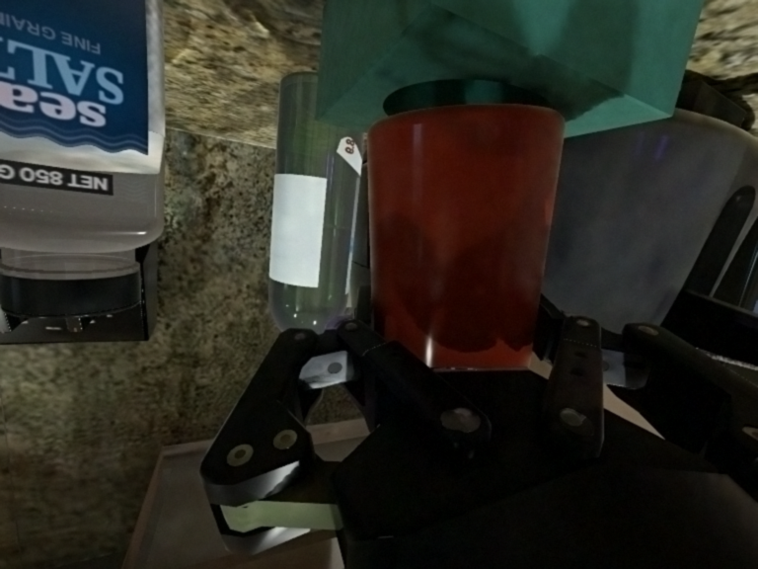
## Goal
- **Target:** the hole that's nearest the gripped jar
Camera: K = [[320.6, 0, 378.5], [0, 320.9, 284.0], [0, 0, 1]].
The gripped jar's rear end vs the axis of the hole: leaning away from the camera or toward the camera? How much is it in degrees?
9° away
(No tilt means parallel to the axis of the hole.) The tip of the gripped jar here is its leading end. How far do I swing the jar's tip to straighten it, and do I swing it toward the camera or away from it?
9°, away from the camera
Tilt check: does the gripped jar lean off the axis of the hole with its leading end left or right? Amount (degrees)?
6° left
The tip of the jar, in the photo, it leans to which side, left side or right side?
left
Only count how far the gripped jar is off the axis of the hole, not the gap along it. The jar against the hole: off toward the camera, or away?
toward the camera
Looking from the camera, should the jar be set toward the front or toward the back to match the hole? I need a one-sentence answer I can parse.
It should be set toward the back.
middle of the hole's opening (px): (463, 115)
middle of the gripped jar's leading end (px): (460, 121)
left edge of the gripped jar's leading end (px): (373, 125)
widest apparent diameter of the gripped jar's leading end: 191 px
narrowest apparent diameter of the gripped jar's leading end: 29 px
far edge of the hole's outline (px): (460, 138)
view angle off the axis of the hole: 72°
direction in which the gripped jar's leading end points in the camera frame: [-0.02, -0.95, -0.32]
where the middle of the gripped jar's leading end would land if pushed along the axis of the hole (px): (464, 95)
